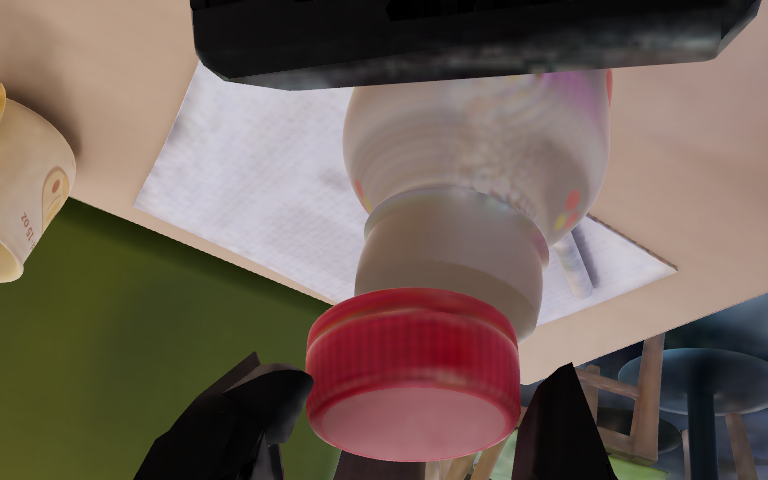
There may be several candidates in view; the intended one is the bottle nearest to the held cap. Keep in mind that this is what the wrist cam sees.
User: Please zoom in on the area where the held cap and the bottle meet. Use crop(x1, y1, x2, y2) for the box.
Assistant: crop(150, 60, 570, 480)
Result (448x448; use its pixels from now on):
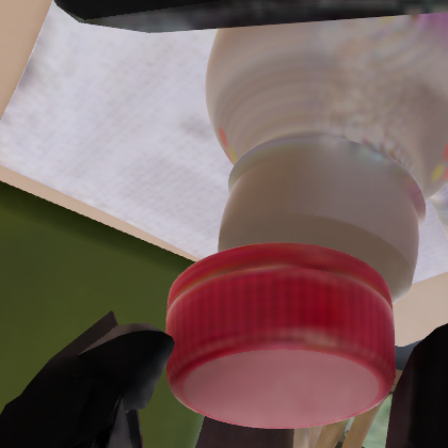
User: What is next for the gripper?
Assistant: Tilt the held cap's back end 11.0° left and 4.3° farther from the camera, pivoting on its leading end. Move the held cap 5.1 mm right and 2.0 mm closer to the camera. Then push it straight on.
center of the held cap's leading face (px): x=279, y=302
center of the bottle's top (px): x=312, y=269
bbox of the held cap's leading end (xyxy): [168, 240, 390, 350]
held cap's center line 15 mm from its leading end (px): x=280, y=378
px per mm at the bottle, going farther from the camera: 2.5
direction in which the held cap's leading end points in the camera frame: [0.01, -0.79, 0.61]
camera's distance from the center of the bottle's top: 13.9 cm
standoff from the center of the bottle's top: 7.3 mm
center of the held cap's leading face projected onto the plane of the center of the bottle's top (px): x=285, y=268
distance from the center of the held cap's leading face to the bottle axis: 5.4 mm
